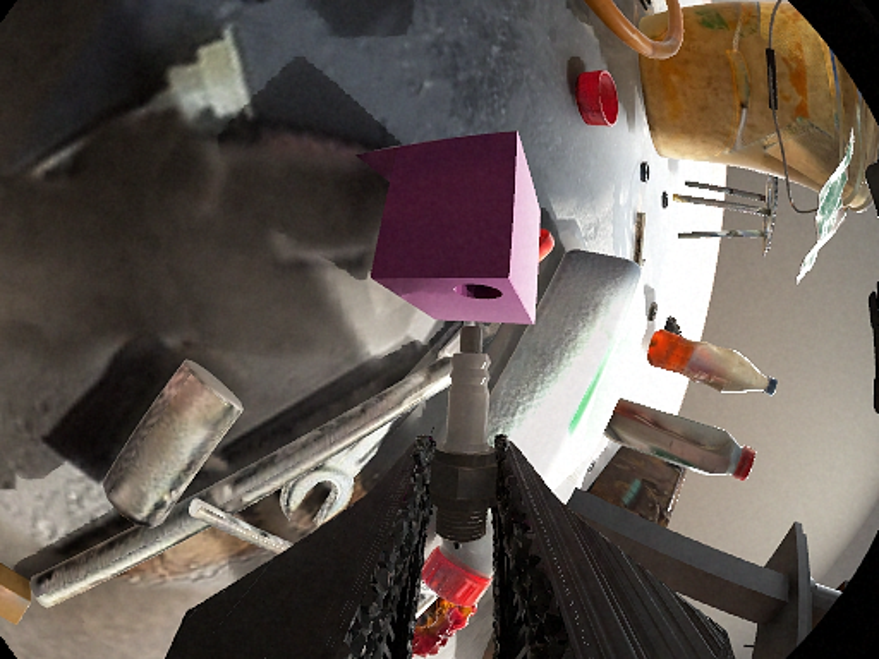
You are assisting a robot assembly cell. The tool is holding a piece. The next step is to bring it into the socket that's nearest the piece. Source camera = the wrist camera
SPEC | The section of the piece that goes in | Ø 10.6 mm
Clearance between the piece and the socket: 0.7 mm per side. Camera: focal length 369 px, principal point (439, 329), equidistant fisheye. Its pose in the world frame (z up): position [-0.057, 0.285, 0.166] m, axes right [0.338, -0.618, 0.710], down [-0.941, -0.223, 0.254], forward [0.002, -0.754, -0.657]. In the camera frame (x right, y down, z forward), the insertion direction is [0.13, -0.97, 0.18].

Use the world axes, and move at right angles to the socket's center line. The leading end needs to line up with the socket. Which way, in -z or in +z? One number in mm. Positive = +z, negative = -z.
4.6

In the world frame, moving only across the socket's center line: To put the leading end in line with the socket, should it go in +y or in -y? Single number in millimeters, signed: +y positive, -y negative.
5.9

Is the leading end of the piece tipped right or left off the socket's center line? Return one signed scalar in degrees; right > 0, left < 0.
-4

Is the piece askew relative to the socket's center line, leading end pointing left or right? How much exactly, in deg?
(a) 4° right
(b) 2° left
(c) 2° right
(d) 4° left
d

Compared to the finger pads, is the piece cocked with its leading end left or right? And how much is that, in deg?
right, 1°

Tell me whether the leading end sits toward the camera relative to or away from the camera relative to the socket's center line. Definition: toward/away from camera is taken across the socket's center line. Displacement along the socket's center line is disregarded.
away

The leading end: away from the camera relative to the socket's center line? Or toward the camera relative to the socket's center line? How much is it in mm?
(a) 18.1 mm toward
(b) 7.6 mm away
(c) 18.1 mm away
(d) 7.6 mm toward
b

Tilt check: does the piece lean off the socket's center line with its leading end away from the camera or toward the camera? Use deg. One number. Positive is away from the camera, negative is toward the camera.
-5

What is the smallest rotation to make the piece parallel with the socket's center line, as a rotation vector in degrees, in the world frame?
[-2, 0, -7]

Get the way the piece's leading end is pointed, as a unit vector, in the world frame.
[0.95, 0.12, -0.28]

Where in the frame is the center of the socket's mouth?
(478, 292)

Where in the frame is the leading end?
(471, 327)

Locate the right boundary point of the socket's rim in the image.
(502, 294)

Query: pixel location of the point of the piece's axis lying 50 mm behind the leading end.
(462, 510)

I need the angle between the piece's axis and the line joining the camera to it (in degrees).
84°

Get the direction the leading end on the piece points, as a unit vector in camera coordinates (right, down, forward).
[0.05, -0.99, 0.10]

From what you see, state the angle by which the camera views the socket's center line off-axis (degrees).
73°

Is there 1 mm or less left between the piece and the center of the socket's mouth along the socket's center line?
no

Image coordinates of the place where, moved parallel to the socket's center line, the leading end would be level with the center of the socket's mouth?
(474, 300)
